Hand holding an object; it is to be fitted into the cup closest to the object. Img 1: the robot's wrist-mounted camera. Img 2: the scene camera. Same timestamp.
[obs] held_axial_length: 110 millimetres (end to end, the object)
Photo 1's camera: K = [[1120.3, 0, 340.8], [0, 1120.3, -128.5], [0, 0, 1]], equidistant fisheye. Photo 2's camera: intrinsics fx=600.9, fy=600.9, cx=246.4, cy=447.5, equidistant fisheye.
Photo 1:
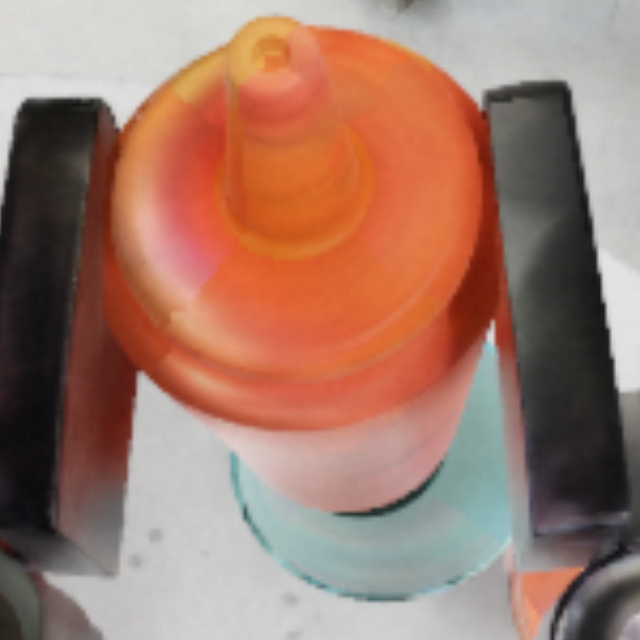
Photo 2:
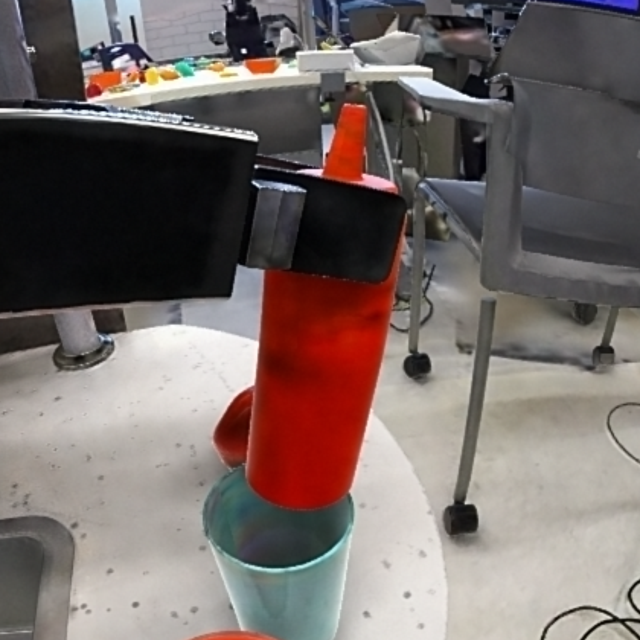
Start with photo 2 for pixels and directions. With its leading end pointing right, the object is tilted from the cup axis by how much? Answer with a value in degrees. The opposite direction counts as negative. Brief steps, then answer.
Leading end at (299, 475)
50 mm back along its center line: (309, 330)
If it were straight, that would be at (291, 338)
The difference has a component of 19.2 px right
At about 3.74 px/mm, that's 19.2 / 3.74 = 5.1 mm
Its rear end leans asin(5.1 / 50) = 6° that way, so its leading end points left
Final answer: -6
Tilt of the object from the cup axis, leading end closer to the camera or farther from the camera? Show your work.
If it were straight, the object would be seen about 46° from end-on
It's seen about 52° from end-on
Its rear end leans 52 - 46 = 6° farther from the camera, so its leading end points closer to the camera
Final answer: closer
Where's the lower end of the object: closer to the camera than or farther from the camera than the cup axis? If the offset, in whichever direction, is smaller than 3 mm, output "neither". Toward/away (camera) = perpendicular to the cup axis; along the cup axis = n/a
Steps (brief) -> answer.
Leading end at (299, 475), cup at (277, 509)
Gap along the axis ≈ 5.6 mm
Pushed straight in, it lands at (300, 488)
Its miss has a component of 19.4 px farther from the camera
Scale that way ≈ 2.27 px/mm
Offset = 19.4 / 2.27 = 8.5 mm
Final answer: farther
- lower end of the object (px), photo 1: (344, 402)
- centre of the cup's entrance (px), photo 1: (389, 456)
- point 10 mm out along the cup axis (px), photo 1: (395, 460)
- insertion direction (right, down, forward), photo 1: [-0.05, 0.45, 0.89]
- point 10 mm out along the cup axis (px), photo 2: (275, 486)
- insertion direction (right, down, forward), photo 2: [0.10, 0.75, 0.65]
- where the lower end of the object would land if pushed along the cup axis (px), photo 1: (342, 401)
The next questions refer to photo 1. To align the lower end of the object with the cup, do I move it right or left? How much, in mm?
7.2 mm right
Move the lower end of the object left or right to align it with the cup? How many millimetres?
7.2 mm right
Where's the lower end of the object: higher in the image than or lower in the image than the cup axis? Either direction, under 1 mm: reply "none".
higher
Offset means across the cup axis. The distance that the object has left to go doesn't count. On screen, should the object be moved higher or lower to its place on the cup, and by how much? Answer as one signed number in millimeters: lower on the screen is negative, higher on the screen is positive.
-8.8 mm
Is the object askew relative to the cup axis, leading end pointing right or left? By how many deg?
4° right
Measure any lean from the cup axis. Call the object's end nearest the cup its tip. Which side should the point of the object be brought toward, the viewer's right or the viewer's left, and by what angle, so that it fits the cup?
The viewer's left, 4°
